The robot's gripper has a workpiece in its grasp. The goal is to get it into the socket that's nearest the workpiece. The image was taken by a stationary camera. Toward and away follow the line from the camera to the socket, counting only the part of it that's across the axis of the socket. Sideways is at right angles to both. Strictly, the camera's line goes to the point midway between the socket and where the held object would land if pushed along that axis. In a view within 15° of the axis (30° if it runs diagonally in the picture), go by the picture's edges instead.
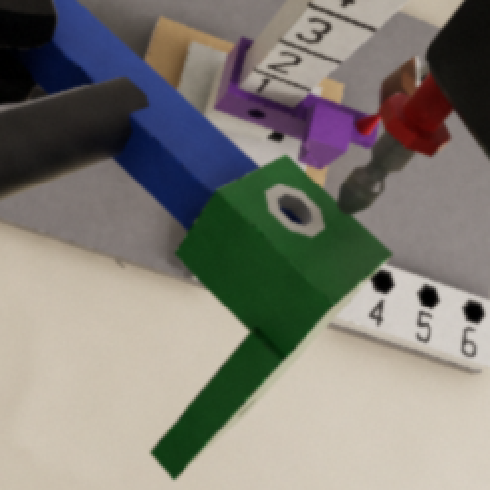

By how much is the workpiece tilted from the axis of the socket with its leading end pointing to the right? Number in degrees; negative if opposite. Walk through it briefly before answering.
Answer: Leading end at (344, 209)
20 mm back along its center line: (414, 124)
If it were straight, that would be at (415, 124)
The difference has a component of 0.5 px to the left
At about 6.53 px/mm, that's 0.5 / 6.53 = 0.1 mm
Its tail end leans asin(0.1 / 20) = 0° that way
Answer: 0
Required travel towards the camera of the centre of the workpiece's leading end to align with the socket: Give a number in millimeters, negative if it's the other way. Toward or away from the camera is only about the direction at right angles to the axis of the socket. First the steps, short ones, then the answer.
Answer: Leading end at (344, 209), socket at (294, 210)
Gap along the axis ≈ 3.0 mm
Pushed straight in, it lands at (334, 220)
Its miss has a component of 16.8 px further from the camera
Scale that way ≈ 3.19 px/mm
Offset = 16.8 / 3.19 = 5.3 mm
Answer: 5.3
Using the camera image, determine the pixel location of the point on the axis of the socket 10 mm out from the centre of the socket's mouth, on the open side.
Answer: (326, 169)
